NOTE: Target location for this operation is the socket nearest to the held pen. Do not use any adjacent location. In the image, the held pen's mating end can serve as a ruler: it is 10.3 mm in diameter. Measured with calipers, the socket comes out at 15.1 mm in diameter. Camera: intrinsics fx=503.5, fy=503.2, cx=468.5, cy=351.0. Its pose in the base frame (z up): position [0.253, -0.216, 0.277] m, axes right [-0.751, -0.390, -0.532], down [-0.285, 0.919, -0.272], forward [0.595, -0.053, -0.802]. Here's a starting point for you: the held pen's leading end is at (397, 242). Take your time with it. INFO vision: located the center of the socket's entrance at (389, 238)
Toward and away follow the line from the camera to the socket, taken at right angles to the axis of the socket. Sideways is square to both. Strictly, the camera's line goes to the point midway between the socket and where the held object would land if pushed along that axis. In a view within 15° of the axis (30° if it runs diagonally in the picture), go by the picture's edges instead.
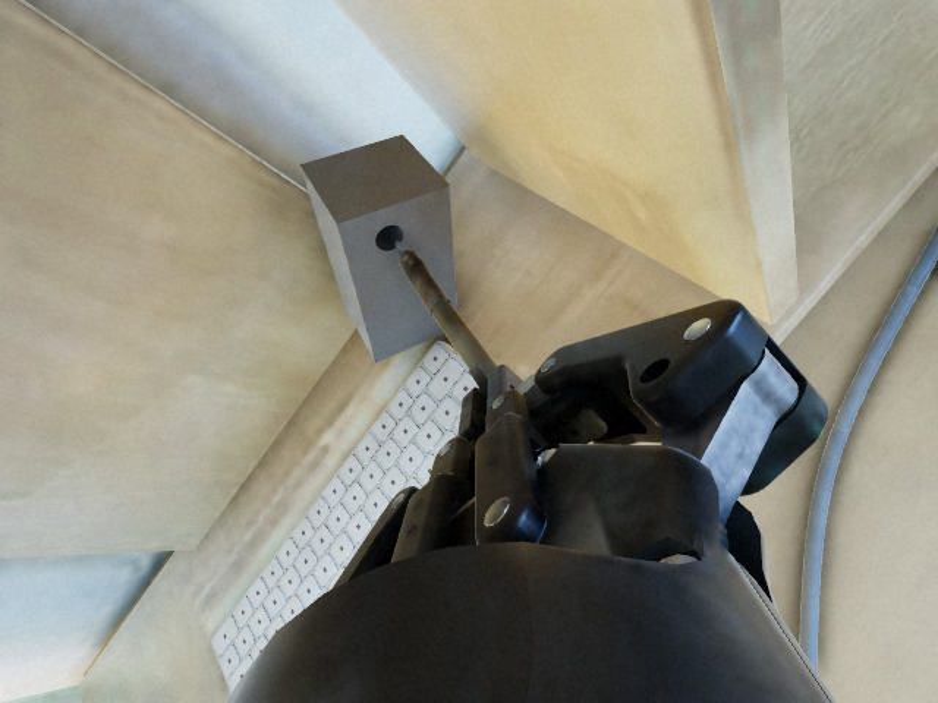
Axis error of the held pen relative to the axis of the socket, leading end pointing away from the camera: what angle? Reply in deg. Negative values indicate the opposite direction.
0
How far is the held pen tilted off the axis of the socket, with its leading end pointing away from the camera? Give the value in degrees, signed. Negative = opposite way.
0
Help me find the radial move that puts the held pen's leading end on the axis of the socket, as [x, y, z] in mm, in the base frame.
[1.2, 2.3, -3.5]
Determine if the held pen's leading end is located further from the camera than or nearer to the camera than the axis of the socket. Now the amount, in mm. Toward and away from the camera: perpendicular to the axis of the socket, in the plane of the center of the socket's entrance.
Nearer, 4.0 mm
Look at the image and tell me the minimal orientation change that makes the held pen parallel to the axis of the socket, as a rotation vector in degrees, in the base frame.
[0, -1, 1]
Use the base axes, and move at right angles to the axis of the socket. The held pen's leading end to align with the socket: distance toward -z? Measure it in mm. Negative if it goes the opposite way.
3.5
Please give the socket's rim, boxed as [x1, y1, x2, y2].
[375, 225, 403, 251]
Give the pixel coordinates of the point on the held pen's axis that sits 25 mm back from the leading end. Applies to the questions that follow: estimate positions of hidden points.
(418, 273)
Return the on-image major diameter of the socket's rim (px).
30 px
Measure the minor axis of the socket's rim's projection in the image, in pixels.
23 px
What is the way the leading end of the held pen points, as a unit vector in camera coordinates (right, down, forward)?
[-0.47, -0.68, 0.56]
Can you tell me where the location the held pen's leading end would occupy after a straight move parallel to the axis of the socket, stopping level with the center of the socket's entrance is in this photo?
(388, 231)
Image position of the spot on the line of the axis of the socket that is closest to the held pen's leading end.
(398, 249)
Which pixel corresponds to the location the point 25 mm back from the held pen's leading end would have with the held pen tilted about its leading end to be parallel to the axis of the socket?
(419, 273)
